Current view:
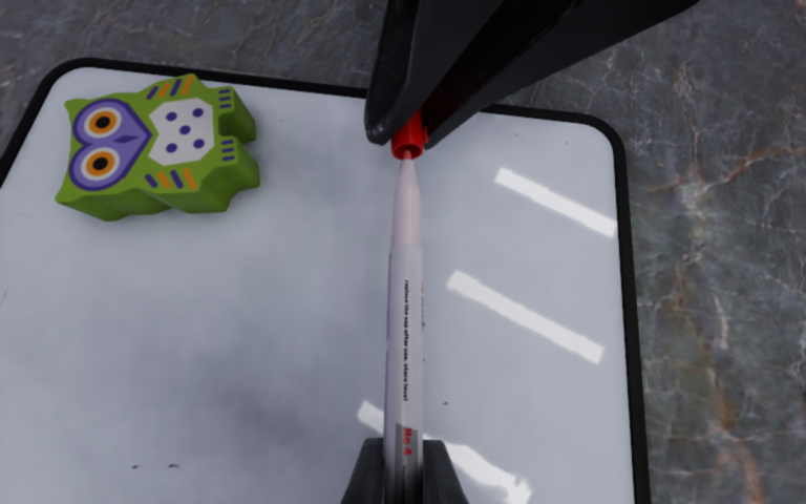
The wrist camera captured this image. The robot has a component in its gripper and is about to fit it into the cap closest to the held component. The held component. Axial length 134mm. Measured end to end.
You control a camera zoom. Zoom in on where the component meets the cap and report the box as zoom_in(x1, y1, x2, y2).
zoom_in(330, 110, 450, 230)
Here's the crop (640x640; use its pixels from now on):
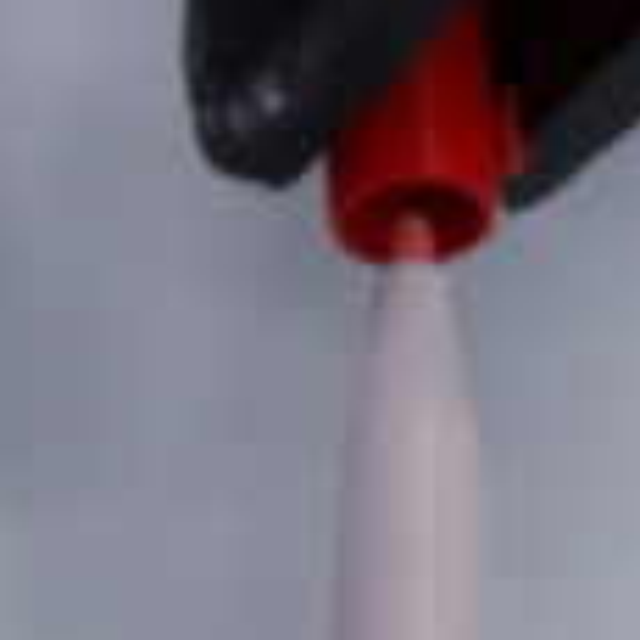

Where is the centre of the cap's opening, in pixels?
x=414, y=223

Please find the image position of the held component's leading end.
x=413, y=216

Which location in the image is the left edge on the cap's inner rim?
x=343, y=229

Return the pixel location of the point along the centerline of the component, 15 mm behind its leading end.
x=410, y=446

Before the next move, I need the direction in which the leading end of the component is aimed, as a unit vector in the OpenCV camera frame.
[0.02, -0.97, 0.25]

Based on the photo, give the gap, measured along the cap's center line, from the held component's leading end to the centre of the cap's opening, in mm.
0.9

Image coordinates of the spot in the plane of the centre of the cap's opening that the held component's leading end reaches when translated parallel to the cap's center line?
x=412, y=202

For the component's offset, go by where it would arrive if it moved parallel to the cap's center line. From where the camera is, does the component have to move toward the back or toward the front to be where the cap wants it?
back

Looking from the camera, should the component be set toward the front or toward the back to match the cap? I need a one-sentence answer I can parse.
It should be set toward the back.

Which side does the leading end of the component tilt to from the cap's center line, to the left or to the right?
Right

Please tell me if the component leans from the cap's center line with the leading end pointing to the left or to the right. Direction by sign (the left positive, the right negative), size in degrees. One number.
-4.6

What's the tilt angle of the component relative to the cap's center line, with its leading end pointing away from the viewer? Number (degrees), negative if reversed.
0.6
